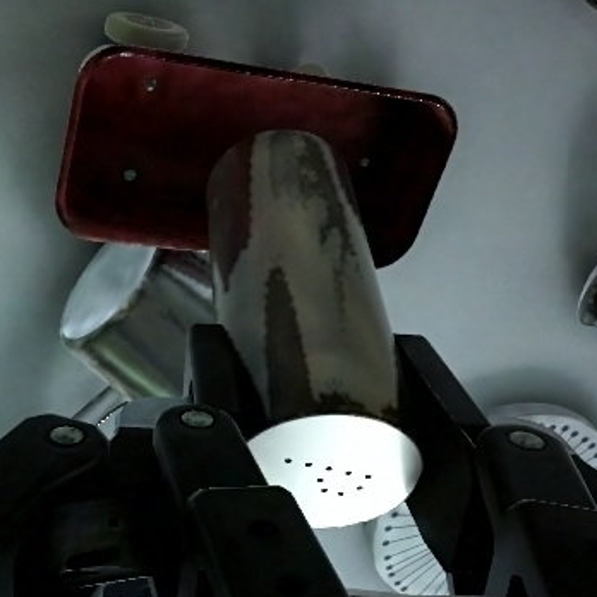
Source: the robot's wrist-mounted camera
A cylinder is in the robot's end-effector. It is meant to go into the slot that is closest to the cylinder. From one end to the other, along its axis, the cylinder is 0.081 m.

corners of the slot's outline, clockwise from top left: (91,49), (462,108), (398,267), (57,231)
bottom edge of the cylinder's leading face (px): (268,243)

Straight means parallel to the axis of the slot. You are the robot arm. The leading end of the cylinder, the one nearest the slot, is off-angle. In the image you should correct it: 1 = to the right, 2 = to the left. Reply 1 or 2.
2

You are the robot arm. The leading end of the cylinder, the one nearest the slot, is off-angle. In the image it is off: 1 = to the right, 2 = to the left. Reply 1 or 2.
1
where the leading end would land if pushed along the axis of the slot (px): (259,170)
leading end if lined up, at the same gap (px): (278,189)
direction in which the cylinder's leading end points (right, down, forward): [0.05, -0.68, 0.73]
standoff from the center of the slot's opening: 12 mm
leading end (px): (276,189)
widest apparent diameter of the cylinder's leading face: 144 px
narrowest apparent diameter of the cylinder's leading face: 113 px
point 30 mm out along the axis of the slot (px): (306,220)

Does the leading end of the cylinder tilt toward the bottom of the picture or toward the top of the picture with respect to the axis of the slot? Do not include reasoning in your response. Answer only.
up

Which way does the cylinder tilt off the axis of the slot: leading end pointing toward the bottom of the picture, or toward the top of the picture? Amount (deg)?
up, 12.6°
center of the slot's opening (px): (261,169)
